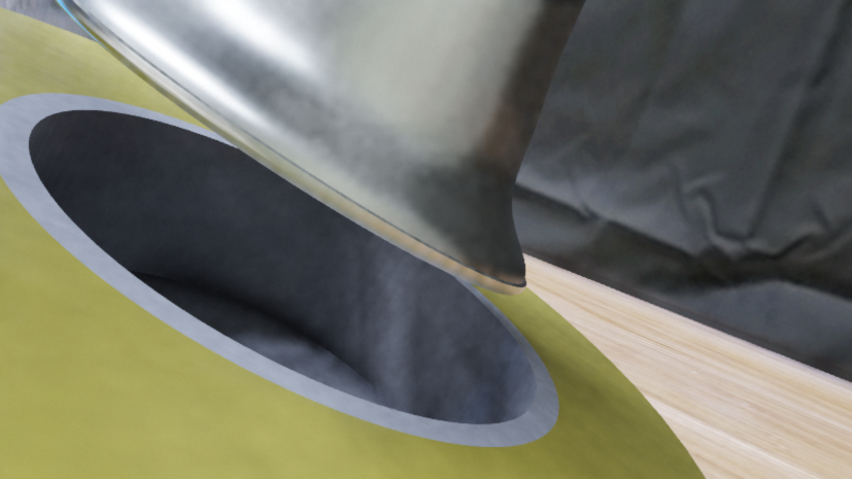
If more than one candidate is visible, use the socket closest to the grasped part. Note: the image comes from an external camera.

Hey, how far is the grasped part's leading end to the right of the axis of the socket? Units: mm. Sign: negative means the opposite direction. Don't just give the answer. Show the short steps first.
Leading end at (314, 150), socket at (320, 255)
Gap along the axis ≈ 13.6 mm
Pushed straight in, it lands at (272, 223)
Its miss has a component of 57.6 px to the left
Scale that way ≈ 6.59 px/mm
Offset = 57.6 / 6.59 = 8.7 mm
Answer: -8.7
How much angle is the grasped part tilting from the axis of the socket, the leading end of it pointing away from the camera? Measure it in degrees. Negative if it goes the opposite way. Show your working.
If it were straight, the grasped part would be seen about 79° from end-on
It's seen about 83° from end-on
Its tail end leans 83 - 79 = 4° further from the camera, so its leading end points nearer to the camera
Answer: -4
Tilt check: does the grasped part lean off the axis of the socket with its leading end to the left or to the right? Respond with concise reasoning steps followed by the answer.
Leading end at (314, 150)
20 mm back along its center line: (385, 41)
If it were straight, that would be at (379, 36)
The difference has a component of 7.5 px to the right
At about 7.02 px/mm, that's 7.5 / 7.02 = 1.1 mm
Its tail end leans asin(1.1 / 20) = 3° that way, so its leading end points to the left
Answer: left
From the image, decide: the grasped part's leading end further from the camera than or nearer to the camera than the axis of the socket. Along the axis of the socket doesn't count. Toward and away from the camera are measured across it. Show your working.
Leading end at (314, 150), socket at (320, 255)
Gap along the axis ≈ 13.6 mm
Pushed straight in, it lands at (272, 223)
Its miss has a component of 4.8 px further from the camera
Scale that way ≈ 1.89 px/mm
Offset = 4.8 / 1.89 = 2.5 mm
Answer: further
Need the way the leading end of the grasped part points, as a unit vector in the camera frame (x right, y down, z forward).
[-0.58, 0.81, 0.11]
